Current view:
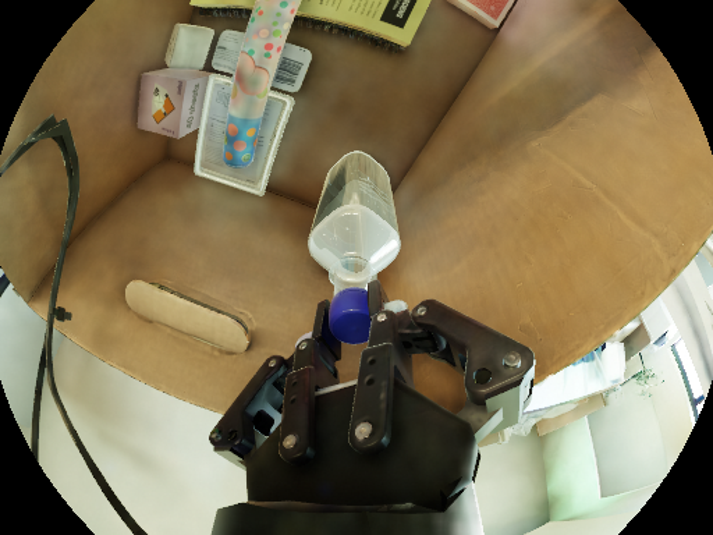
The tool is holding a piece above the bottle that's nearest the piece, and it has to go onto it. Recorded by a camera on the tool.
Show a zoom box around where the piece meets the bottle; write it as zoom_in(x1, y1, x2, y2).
zoom_in(270, 250, 410, 390)
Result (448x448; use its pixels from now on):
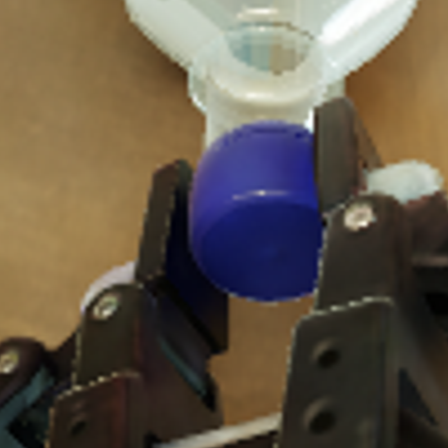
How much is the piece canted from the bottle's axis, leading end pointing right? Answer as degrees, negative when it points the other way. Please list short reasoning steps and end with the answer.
Leading end at (269, 175)
20 mm back along its center line: (272, 247)
If it were straight, that would be at (265, 262)
The difference has a component of 6.1 px right
At about 5.6 px/mm, that's 6.1 / 5.6 = 1.1 mm
Its back end leans asin(1.1 / 20) = 3° that way, so its leading end points left
Answer: -3
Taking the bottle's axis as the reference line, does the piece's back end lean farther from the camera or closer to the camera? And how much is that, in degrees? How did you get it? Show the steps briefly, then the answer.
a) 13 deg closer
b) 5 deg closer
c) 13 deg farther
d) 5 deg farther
Leading end at (269, 175)
20 mm back along its center line: (272, 247)
If it were straight, that would be at (265, 262)
The difference has a component of 12.9 px closer to the camera
At about 2.87 px/mm, that's 12.9 / 2.87 = 4.5 mm
Its back end leans asin(4.5 / 20) = 13° that way, so its leading end points farther from the camera
Answer: a
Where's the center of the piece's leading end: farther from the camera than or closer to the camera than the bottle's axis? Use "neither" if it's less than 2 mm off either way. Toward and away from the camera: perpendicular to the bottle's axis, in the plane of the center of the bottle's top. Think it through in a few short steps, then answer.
Leading end at (269, 175), bottle at (261, 150)
Gap along the axis ≈ 6.2 mm
Pushed straight on, it lands at (270, 151)
Its miss has a component of 0.2 px farther from the camera
Scale that way ≈ 3.09 px/mm
Offset = 0.2 / 3.09 = 0.1 mm
Answer: neither
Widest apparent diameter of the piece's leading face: 146 px
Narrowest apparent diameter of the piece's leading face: 110 px
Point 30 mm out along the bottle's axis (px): (255, 279)
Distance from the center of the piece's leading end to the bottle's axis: 1.7 mm
